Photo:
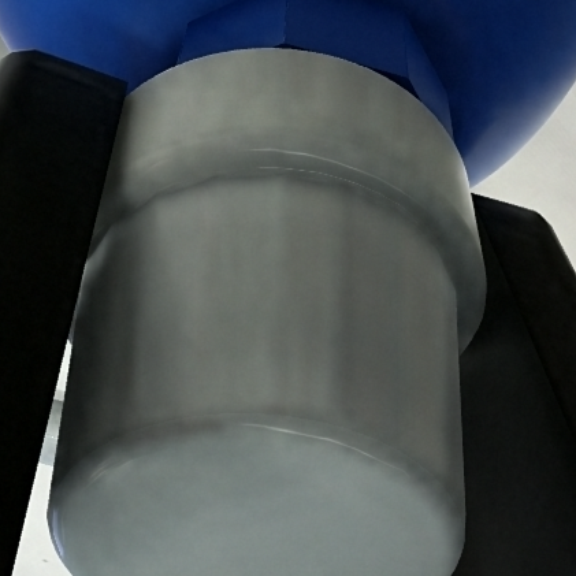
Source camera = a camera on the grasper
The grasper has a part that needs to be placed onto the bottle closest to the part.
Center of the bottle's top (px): [300, 177]
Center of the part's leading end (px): [272, 209]
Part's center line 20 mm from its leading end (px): [254, 483]
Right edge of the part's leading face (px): [467, 219]
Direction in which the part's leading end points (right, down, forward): [0.05, -0.60, 0.80]
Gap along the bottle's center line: 1 mm
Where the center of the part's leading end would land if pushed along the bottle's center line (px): [273, 200]
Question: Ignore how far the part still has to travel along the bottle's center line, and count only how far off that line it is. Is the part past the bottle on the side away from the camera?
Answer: Yes
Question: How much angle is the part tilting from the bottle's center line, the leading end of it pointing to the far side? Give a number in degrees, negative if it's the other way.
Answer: 0
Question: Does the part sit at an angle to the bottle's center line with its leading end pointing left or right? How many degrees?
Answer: 0 degrees
